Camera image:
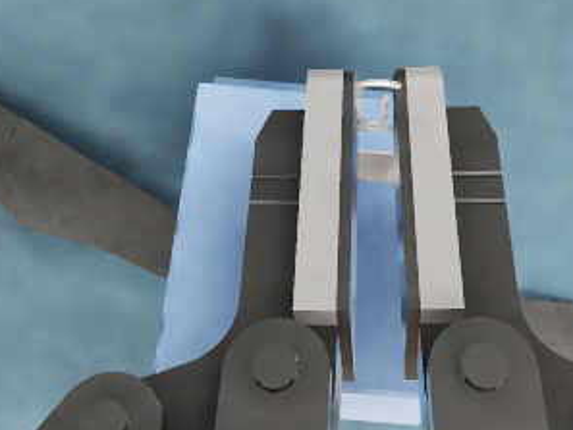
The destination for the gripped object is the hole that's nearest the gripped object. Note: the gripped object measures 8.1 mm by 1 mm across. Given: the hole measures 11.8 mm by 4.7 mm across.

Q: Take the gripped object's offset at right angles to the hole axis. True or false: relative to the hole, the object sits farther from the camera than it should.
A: True
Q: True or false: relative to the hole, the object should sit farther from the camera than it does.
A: False
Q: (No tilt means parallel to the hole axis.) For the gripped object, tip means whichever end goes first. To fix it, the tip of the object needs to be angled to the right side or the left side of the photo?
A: It needs to be angled to the left side.
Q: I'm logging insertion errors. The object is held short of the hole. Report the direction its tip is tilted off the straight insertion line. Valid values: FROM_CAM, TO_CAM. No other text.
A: FROM_CAM
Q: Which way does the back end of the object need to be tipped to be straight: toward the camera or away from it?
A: The back end needs to be tipped away from the camera.
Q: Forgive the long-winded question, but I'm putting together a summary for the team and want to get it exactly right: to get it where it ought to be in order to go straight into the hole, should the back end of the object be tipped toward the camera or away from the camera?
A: Away
